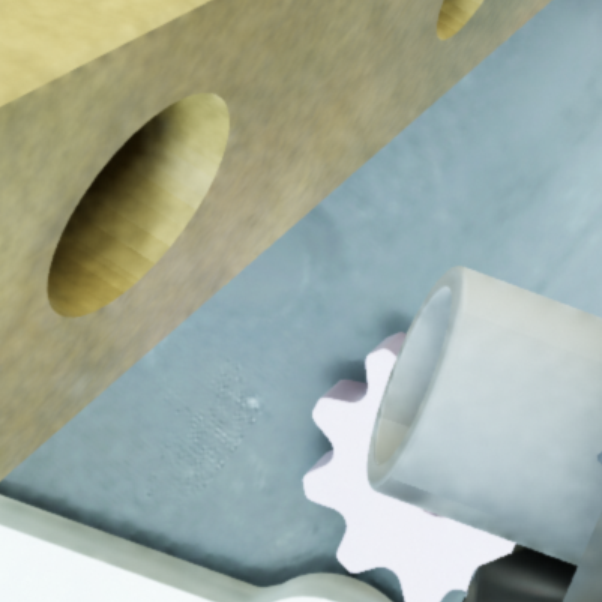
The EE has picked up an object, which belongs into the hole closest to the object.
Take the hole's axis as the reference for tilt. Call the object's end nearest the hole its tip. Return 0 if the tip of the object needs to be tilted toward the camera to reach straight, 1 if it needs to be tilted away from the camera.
1
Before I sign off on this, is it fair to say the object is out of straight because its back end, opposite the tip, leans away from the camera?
Yes
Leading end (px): (411, 373)
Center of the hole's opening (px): (145, 205)
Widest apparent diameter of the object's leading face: 243 px
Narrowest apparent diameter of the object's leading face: 48 px
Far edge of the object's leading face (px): (390, 368)
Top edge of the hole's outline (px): (222, 99)
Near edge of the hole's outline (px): (97, 175)
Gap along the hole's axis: 0.0193 m
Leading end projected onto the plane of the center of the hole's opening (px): (143, 203)
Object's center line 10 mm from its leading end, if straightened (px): (555, 464)
